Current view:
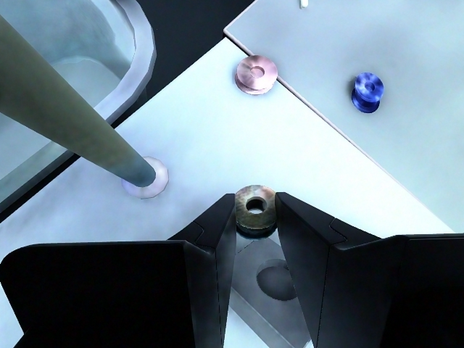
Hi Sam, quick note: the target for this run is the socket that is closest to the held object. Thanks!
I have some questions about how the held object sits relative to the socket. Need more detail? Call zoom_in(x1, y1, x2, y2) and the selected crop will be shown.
zoom_in(170, 190, 320, 340)
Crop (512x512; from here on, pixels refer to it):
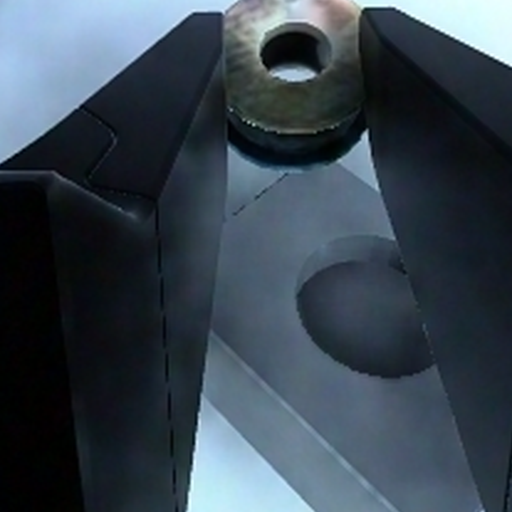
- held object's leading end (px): (290, 97)
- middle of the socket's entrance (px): (375, 300)
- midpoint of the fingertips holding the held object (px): (283, 49)
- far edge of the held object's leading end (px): (304, 30)
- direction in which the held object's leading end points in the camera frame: [0.09, 0.64, 0.77]
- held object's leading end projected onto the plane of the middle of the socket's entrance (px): (272, 251)
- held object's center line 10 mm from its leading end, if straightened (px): (297, 41)
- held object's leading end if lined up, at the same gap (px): (411, 145)

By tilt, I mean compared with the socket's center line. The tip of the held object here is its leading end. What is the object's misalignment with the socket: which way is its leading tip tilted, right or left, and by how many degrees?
Right, 3 degrees

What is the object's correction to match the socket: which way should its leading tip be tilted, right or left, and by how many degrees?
Left, 3 degrees

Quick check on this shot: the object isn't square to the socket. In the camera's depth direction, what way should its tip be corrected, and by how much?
Toward the camera, 18°

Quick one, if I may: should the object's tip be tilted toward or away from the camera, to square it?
Toward

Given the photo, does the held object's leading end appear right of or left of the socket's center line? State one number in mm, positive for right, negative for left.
-16.9

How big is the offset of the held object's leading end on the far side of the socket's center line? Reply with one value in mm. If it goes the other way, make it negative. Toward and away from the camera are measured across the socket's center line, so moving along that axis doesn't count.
4.4

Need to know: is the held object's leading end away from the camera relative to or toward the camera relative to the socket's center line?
away
